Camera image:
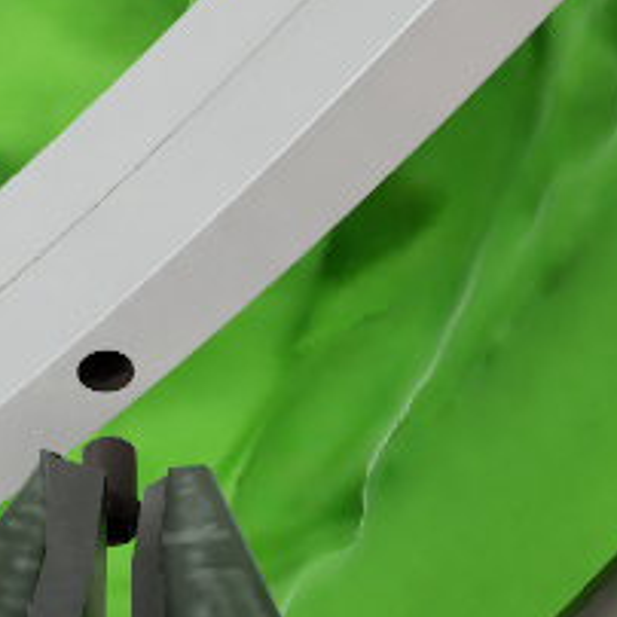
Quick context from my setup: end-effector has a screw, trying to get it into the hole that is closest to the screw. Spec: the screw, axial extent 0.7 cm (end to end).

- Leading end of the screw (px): [108, 455]
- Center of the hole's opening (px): [105, 371]
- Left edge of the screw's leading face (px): [80, 456]
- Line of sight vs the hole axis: 43°
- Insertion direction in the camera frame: [-0.02, -0.67, 0.75]
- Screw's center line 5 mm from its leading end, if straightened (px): [110, 504]
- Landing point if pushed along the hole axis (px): [105, 377]
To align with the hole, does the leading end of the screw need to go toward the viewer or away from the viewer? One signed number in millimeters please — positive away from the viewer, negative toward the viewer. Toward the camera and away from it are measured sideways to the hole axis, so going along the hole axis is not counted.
-0.6
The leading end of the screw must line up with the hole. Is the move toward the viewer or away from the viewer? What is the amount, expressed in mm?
0.6 mm toward
